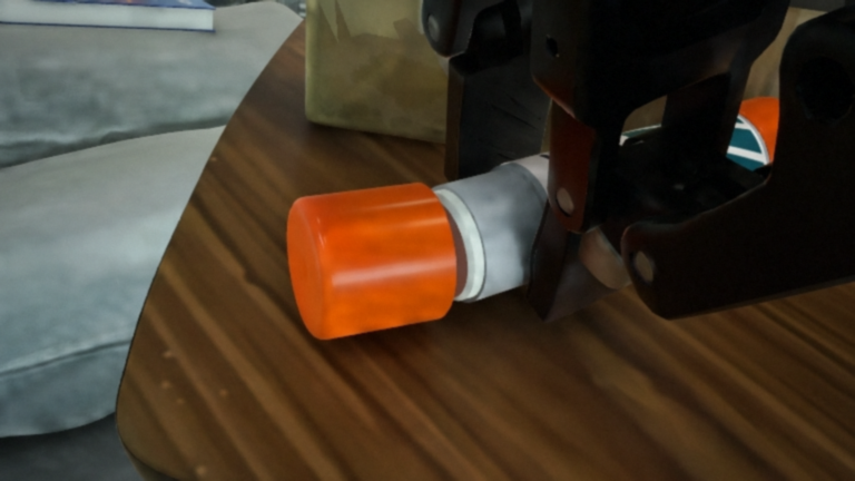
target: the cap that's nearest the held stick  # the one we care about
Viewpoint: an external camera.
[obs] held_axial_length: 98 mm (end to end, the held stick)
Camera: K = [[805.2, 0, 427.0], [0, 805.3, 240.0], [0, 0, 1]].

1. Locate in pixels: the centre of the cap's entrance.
(426, 250)
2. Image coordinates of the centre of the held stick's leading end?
(438, 248)
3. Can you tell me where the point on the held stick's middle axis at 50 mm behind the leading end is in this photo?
(626, 191)
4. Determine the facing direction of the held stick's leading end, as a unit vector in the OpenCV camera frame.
[-0.86, 0.25, -0.44]
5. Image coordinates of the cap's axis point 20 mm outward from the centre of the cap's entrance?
(514, 236)
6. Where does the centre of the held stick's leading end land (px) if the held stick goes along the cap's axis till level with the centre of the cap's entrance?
(427, 250)
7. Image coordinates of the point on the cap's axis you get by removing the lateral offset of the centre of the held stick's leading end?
(438, 248)
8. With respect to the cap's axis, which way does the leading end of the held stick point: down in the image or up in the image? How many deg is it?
down, 7°
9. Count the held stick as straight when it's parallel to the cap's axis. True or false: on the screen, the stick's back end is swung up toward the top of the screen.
True
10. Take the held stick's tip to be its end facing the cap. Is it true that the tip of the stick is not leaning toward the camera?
No
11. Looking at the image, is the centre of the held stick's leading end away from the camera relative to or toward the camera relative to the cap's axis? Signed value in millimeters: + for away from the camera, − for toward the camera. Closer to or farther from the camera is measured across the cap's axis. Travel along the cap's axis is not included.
0
